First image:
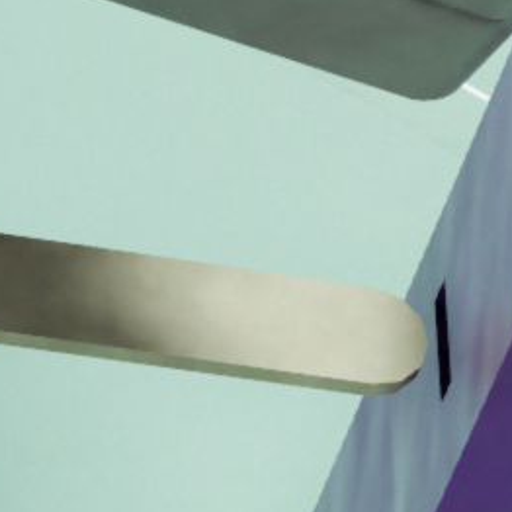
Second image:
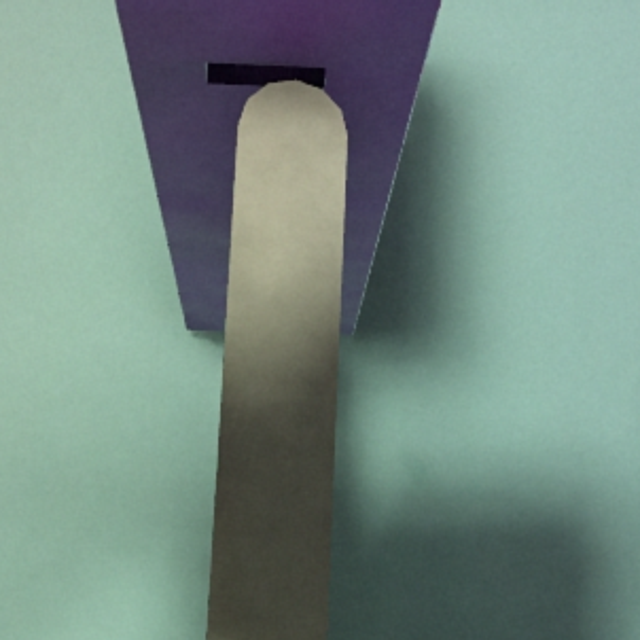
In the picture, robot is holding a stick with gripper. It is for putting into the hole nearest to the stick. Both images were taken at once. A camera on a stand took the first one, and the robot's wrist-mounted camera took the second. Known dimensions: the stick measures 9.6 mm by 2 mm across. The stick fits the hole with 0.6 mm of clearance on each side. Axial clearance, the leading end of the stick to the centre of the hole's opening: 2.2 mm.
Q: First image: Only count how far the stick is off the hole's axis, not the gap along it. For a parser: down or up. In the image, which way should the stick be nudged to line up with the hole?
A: up
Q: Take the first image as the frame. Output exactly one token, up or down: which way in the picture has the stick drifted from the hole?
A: down
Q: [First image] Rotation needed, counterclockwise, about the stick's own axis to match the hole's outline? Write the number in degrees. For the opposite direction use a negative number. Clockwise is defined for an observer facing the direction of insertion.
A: 5
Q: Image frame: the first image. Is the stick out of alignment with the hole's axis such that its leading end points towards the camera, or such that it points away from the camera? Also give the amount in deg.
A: 0°
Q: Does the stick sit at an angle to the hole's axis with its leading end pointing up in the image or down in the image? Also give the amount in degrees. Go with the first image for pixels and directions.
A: 1° down
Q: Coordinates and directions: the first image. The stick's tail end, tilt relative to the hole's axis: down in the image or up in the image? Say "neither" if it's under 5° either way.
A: neither
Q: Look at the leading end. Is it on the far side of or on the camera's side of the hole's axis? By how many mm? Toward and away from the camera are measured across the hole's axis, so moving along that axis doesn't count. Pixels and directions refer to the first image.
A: 3.2 mm to the camera's side
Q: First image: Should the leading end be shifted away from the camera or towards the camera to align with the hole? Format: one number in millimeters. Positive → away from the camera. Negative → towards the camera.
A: 3.2
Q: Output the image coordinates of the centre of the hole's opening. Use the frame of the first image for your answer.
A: [442, 341]
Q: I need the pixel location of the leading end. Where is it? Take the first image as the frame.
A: [425, 349]
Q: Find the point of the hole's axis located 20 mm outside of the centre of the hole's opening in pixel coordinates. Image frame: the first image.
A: [212, 314]
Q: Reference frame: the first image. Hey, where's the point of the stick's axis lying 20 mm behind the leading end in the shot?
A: [193, 316]
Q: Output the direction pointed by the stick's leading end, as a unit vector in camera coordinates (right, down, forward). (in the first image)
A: [0.95, 0.15, 0.29]
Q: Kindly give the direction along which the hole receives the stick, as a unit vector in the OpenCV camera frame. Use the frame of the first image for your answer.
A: [0.95, 0.12, 0.29]
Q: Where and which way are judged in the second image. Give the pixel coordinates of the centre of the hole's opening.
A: [265, 75]
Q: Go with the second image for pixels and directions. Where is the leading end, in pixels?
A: [294, 86]
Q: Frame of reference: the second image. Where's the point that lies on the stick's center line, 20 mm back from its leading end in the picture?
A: [283, 298]
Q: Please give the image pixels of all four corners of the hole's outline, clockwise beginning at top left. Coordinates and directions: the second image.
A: [204, 62], [326, 67], [323, 88], [206, 83]
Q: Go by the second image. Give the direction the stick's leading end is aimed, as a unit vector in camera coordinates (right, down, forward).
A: [0.04, -0.98, 0.18]
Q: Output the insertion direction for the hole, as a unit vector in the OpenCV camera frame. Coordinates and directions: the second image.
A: [0.02, -0.99, 0.17]
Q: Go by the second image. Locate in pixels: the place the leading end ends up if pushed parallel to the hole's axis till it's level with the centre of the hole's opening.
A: [295, 64]
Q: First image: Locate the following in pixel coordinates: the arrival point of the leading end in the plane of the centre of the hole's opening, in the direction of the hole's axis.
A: [450, 352]
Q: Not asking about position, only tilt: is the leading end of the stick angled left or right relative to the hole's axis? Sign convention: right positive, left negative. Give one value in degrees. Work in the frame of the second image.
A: 1
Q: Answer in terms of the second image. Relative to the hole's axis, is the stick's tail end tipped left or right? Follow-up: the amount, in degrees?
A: 1° left
